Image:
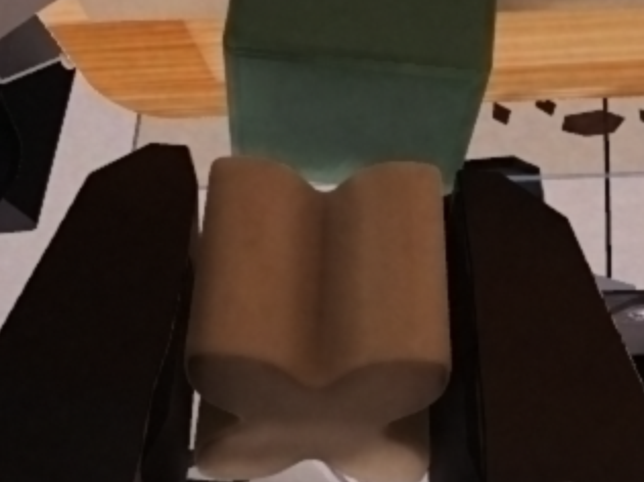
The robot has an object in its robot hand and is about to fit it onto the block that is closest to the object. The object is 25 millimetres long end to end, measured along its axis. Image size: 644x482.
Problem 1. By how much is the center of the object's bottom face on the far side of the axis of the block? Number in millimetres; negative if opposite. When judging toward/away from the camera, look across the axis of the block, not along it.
0
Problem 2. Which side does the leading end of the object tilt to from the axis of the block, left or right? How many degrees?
3° left
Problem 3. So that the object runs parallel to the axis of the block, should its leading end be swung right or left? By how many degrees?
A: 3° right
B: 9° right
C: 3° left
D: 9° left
A
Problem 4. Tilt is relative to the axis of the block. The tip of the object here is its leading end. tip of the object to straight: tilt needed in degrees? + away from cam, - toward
-14°
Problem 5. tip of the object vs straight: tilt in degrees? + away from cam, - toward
+14°
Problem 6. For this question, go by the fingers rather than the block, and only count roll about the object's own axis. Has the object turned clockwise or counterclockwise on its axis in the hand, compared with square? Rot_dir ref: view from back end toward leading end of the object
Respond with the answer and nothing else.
counterclockwise
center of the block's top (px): (347, 132)
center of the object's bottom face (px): (322, 230)
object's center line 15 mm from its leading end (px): (317, 341)
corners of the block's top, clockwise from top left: (220, 46), (490, 76), (451, 203), (230, 178)
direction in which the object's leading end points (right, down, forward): [0.01, -0.76, 0.65]
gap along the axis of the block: 13 mm
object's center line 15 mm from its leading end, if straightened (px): (307, 356)
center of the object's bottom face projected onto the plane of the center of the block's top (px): (334, 130)
